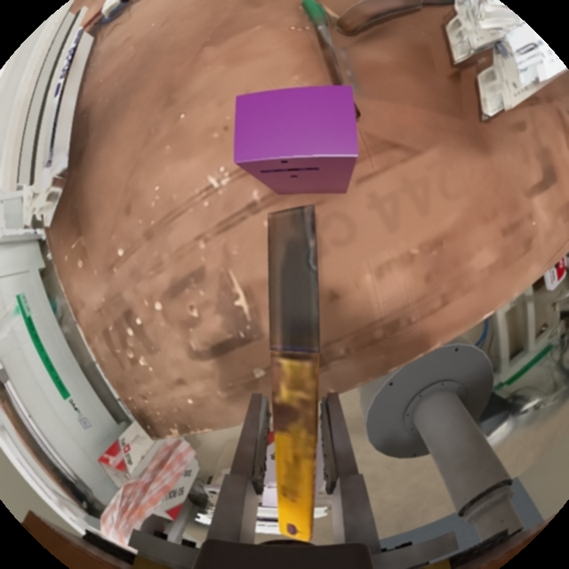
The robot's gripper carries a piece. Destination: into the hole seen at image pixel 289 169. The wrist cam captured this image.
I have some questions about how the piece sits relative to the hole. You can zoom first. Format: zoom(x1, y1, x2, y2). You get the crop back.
zoom(120, 40, 440, 360)
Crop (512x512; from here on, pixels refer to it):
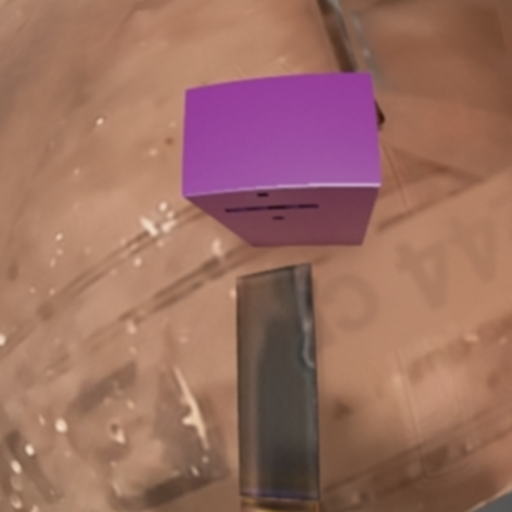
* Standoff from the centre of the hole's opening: 16.0 mm
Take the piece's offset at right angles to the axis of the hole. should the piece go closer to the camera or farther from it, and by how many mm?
closer to the camera, 8.5 mm
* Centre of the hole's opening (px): (271, 207)
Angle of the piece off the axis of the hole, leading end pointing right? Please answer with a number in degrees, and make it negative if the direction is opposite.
-1.0
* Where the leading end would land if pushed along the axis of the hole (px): (271, 215)
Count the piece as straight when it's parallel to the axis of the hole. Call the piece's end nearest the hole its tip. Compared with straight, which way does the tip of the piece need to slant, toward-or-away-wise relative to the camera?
Toward the camera
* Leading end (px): (272, 270)
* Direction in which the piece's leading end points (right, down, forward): [-0.02, -1.00, 0.09]
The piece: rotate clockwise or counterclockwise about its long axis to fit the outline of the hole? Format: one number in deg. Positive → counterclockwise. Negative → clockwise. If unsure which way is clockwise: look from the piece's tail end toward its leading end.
-15.9
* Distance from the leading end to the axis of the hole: 8.5 mm
